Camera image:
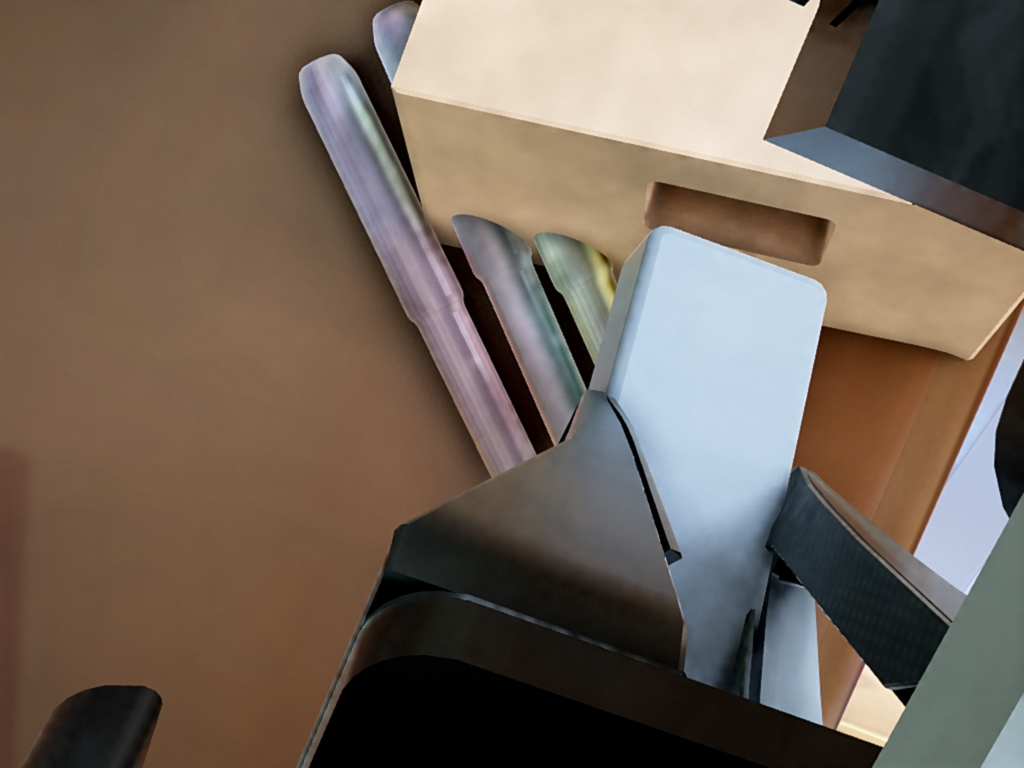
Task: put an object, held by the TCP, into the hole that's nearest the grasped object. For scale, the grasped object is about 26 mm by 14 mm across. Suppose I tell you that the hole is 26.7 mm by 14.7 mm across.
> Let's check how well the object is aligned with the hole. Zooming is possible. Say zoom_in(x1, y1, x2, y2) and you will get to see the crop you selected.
zoom_in(430, 150, 950, 670)
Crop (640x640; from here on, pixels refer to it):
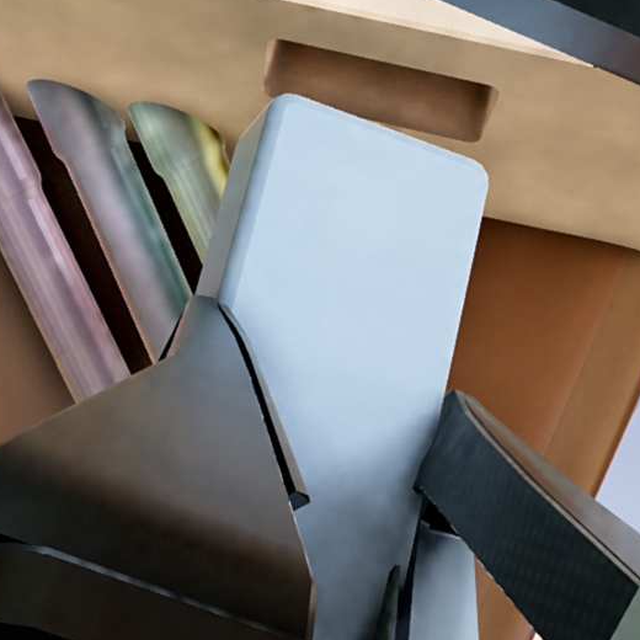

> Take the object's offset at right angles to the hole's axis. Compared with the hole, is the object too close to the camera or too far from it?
Too close

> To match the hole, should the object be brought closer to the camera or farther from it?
Farther

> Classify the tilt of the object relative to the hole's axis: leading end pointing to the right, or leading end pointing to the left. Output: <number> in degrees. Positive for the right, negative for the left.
0

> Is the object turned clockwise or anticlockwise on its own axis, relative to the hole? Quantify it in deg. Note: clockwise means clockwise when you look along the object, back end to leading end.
Clockwise, 16°

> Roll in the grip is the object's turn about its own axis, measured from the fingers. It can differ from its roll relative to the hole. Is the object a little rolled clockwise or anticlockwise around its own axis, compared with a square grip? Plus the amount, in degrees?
0°

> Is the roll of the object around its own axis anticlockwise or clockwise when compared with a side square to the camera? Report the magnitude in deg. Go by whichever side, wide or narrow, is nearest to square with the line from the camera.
Clockwise, 17°

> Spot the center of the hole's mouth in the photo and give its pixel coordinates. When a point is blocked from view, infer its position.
(376, 91)

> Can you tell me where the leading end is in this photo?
(363, 146)

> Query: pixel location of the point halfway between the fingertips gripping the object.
(308, 395)

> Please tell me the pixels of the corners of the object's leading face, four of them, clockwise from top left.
(279, 82), (495, 162), (440, 203), (239, 130)

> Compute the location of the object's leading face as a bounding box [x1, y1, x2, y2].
[239, 82, 495, 203]

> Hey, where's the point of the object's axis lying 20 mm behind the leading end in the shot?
(324, 308)

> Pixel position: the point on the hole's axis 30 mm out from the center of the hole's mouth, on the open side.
(317, 326)

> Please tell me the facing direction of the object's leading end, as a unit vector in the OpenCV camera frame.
[0.27, -0.91, 0.32]

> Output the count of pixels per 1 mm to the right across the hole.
8.6

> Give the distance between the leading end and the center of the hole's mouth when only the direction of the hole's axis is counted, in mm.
9.4 mm

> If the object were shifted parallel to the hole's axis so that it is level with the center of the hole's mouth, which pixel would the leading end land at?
(381, 73)
